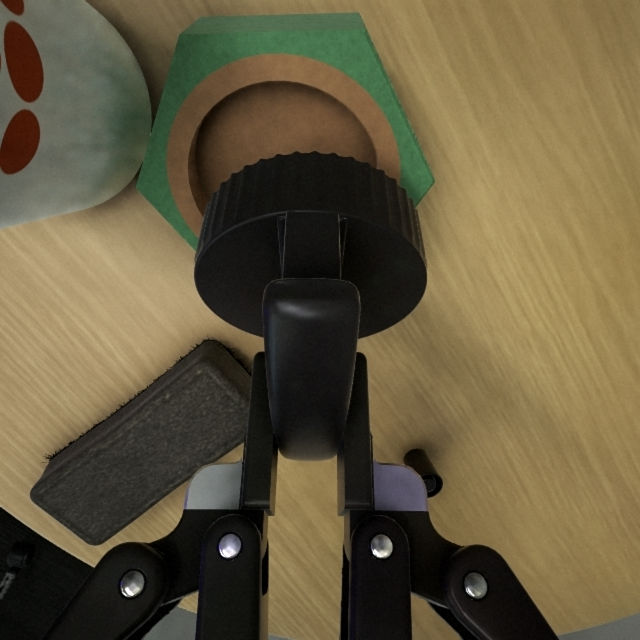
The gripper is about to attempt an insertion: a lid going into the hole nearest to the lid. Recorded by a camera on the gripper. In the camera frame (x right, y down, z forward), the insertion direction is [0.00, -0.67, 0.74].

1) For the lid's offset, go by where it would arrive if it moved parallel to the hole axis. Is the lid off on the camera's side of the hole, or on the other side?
the other side

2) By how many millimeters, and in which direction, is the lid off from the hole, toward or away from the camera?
2.0 mm away from the camera

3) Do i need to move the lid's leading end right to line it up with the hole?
No

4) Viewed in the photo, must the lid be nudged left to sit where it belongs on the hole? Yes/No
Yes

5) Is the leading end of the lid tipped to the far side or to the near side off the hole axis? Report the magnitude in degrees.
17.5 degrees to the near side
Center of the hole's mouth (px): (284, 185)
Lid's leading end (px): (312, 238)
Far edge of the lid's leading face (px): (303, 296)
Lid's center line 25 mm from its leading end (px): (310, 303)
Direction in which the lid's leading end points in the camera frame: [0.00, -0.86, 0.50]
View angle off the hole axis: 25.7 degrees
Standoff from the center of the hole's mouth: 31.6 mm
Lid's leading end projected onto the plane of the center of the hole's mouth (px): (313, 193)
